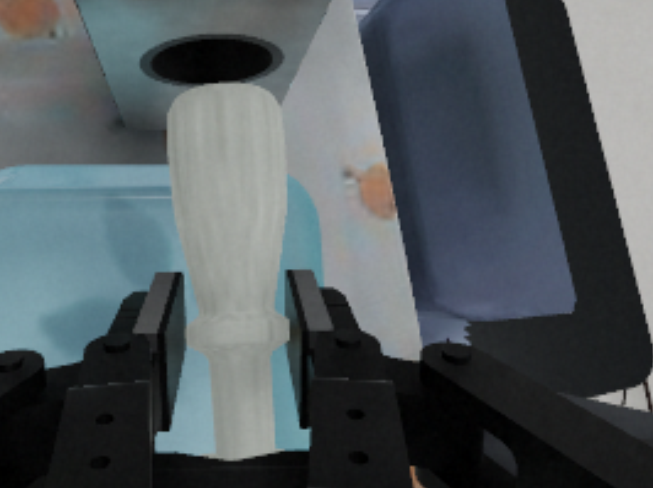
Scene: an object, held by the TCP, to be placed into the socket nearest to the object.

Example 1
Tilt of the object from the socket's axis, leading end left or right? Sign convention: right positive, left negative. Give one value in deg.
0.0
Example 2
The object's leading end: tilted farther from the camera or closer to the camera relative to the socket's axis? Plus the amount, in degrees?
farther, 3.6°
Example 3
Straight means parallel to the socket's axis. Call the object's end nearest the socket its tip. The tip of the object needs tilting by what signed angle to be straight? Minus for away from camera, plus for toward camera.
+3.6°
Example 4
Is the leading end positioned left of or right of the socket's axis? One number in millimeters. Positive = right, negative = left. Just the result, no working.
2.5
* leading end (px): (223, 100)
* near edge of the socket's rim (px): (210, 38)
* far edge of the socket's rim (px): (213, 83)
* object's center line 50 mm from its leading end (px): (235, 287)
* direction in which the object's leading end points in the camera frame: [-0.07, -0.97, 0.23]
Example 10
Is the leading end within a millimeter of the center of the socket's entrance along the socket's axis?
no
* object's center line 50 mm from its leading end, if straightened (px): (235, 287)
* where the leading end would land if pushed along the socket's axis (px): (221, 63)
